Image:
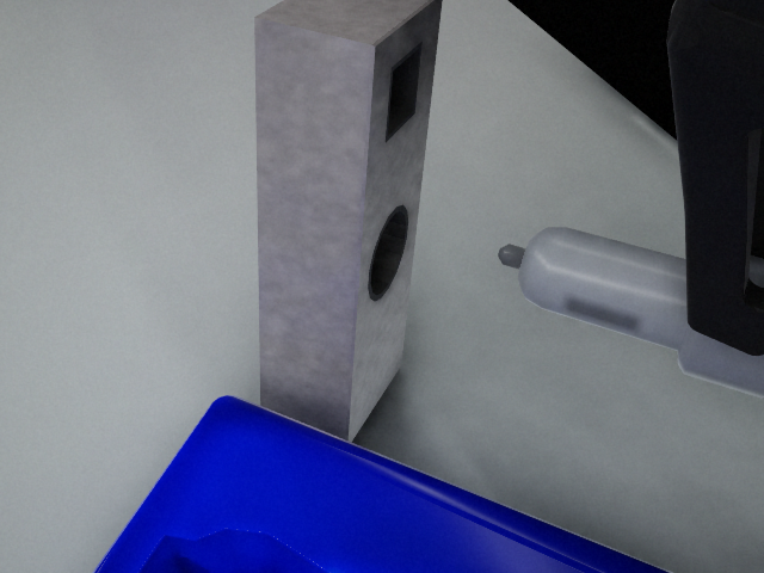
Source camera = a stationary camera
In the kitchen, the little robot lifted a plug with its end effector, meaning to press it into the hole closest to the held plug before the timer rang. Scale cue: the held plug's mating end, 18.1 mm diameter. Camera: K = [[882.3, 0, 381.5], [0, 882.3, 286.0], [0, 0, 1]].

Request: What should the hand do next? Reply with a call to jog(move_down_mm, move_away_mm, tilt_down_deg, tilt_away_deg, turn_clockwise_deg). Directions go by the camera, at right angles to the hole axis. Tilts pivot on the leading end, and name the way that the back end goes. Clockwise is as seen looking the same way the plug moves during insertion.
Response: jog(7.2, -6.7, 0, 0, 0)
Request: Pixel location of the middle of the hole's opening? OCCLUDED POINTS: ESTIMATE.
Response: [388, 253]
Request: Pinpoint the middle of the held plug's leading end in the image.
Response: [499, 252]
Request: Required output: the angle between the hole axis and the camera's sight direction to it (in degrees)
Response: 73°
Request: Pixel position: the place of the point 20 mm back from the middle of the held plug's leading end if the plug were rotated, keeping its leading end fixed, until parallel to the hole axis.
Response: [588, 278]
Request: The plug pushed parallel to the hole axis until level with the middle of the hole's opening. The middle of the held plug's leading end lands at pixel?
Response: [406, 224]
